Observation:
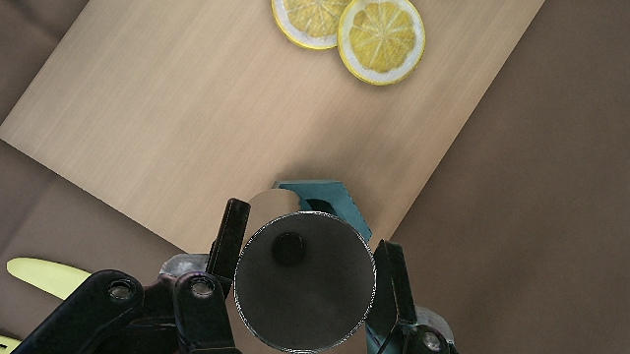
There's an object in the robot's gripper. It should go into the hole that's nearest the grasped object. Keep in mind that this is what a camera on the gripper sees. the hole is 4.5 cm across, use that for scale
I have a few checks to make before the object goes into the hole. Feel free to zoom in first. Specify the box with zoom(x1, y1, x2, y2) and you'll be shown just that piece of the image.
zoom(170, 94, 430, 354)
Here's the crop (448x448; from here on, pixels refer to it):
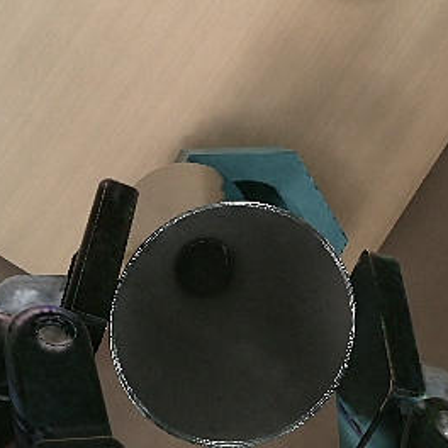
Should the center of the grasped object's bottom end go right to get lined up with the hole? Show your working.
Leading end at (184, 230), hole at (245, 245)
Gap along the axis ≈ 8.8 mm
Pushed straight in, it lands at (182, 226)
Its miss has a component of 62.9 px left
Scale that way ≈ 2.93 px/mm
Offset = 62.9 / 2.93 = 21.5 mm
Answer: Yes
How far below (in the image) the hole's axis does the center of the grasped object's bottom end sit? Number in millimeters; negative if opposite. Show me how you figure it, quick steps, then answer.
Leading end at (184, 230), hole at (245, 245)
Gap along the axis ≈ 8.8 mm
Pushed straight in, it lands at (182, 226)
Its miss has a component of 21.5 px up in the image
Scale that way ≈ 2.93 px/mm
Offset = 21.5 / 2.93 = 7.3 mm
Answer: -7.3
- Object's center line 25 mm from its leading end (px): (191, 243)
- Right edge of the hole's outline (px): (309, 244)
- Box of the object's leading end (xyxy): [115, 162, 251, 297]
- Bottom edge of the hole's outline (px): (245, 311)
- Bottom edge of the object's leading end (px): (184, 297)
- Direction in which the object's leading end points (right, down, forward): [-0.16, -0.05, 0.99]
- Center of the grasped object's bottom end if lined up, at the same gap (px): (249, 250)
